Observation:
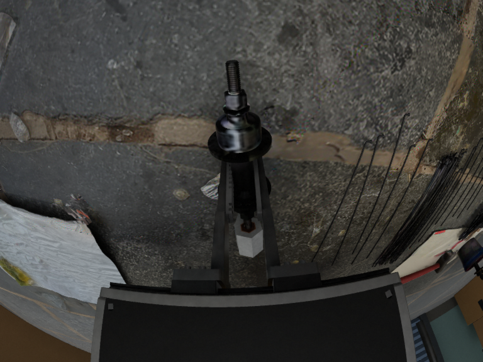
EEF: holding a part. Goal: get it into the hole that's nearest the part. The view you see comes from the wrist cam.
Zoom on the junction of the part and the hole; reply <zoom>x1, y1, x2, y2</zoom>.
<zoom>210, 170, 310, 270</zoom>
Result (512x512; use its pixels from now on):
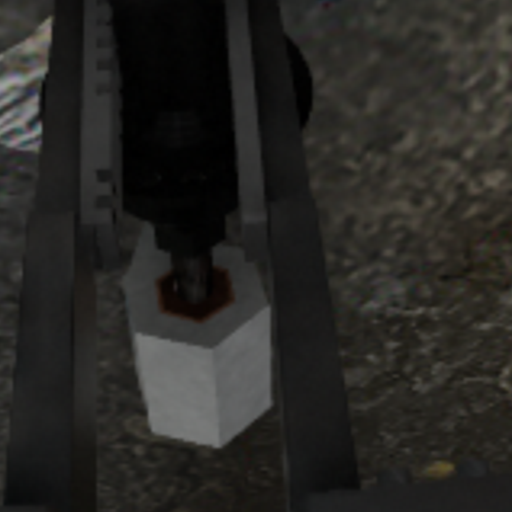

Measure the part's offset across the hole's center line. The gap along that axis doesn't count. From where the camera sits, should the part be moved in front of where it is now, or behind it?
behind

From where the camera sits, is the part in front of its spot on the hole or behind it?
in front

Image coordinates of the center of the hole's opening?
(194, 290)

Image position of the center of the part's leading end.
(194, 289)

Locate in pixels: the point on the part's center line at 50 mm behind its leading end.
(177, 113)

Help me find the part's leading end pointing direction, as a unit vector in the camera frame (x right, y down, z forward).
[0.08, 0.71, 0.70]

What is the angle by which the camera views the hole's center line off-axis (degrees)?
39°

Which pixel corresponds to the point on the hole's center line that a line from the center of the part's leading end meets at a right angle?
(192, 269)

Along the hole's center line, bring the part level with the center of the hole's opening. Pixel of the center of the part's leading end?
(196, 310)

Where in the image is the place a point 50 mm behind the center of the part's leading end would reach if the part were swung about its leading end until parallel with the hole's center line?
(176, 92)
